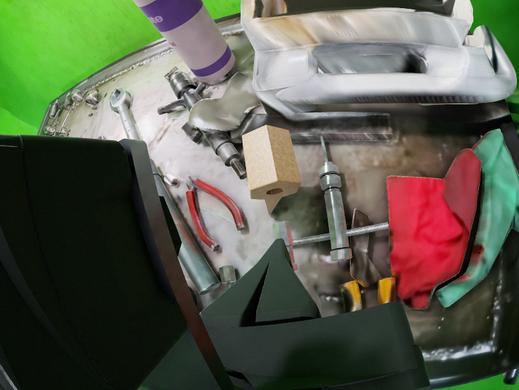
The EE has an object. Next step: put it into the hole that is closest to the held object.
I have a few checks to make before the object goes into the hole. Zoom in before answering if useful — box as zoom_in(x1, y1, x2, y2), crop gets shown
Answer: zoom_in(240, 160, 340, 260)
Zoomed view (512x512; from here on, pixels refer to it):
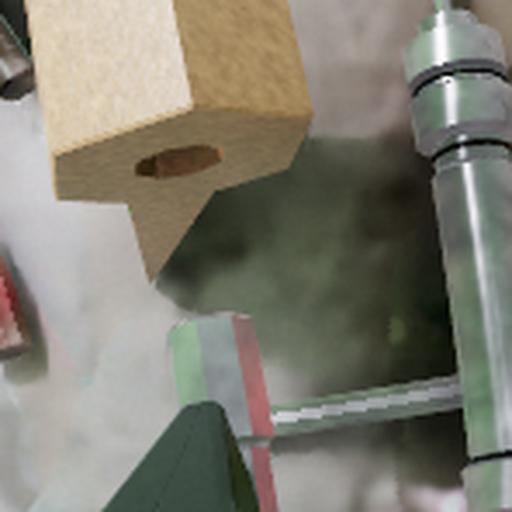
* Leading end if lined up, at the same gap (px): (209, 329)
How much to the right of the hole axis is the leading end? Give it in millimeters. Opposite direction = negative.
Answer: 0
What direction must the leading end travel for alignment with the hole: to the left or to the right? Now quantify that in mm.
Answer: 0 mm
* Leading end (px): (208, 324)
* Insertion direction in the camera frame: [-0.15, -0.94, 0.31]
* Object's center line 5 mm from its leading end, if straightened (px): (214, 360)
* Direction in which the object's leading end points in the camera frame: [-0.14, -0.91, 0.38]
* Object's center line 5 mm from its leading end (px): (214, 360)
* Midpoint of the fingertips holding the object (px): (214, 439)
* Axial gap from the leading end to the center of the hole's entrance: 24 mm
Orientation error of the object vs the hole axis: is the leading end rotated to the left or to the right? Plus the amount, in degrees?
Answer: 0°
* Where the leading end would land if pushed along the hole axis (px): (177, 154)
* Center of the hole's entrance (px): (179, 162)
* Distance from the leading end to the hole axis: 4 mm
